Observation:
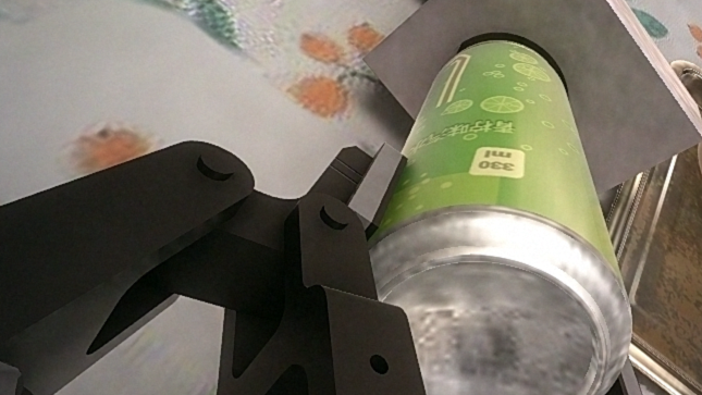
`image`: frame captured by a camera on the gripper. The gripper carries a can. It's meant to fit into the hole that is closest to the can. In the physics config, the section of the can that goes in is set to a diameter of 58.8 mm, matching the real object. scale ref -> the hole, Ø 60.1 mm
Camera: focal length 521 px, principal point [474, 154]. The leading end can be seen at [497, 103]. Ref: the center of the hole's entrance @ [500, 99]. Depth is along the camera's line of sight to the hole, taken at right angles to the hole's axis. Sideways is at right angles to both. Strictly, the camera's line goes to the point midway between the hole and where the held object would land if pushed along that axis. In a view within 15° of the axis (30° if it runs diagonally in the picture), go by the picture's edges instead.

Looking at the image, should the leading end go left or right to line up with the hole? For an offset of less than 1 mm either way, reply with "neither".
neither
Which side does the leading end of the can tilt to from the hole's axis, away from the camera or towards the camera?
away
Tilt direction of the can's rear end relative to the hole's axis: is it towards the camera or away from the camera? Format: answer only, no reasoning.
towards
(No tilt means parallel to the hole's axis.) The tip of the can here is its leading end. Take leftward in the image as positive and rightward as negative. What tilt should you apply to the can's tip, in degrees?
-7.9°
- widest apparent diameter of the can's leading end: 127 px
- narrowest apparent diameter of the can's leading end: 121 px
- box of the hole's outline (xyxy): [436, 32, 568, 159]
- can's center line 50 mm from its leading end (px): [494, 149]
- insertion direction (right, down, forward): [0.25, -0.46, 0.85]
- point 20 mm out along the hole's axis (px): [490, 117]
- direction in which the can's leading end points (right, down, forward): [0.06, -0.41, 0.91]
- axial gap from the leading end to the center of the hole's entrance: 5.7 mm
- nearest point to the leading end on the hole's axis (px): [497, 104]
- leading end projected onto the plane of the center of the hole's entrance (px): [500, 99]
